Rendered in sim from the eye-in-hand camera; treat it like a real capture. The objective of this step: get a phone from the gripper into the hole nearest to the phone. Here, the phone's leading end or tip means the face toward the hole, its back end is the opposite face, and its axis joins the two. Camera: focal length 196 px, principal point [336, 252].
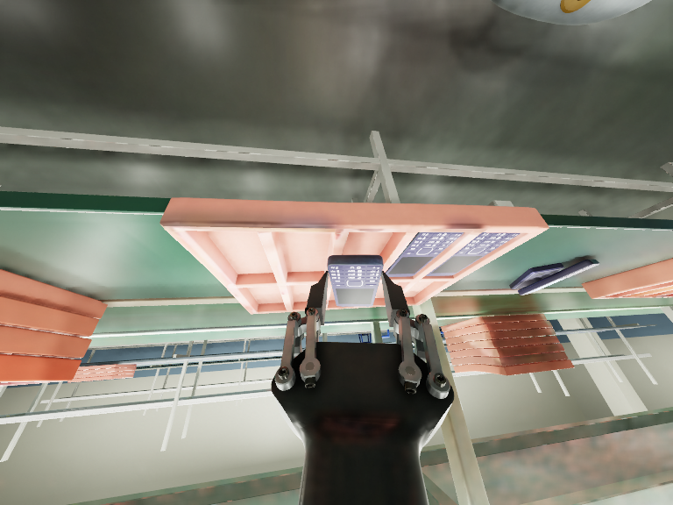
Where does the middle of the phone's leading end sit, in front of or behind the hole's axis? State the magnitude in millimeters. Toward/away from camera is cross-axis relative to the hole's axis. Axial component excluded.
Hard to tell from this view: somewhere between 9.0 mm in front and 5.0 mm behind. A closer look or another angle would help.
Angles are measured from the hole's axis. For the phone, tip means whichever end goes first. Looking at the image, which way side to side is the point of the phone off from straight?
Right
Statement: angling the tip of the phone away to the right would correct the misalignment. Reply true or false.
false
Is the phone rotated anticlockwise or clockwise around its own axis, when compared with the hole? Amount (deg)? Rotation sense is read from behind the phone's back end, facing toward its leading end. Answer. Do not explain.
11° anticlockwise
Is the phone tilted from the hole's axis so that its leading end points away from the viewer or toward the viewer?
away
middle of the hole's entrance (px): [362, 262]
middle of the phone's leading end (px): [354, 280]
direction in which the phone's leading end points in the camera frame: [0.03, -0.85, 0.53]
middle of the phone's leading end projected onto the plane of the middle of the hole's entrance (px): [352, 262]
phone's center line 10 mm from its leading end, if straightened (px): [355, 288]
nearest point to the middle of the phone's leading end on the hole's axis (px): [365, 279]
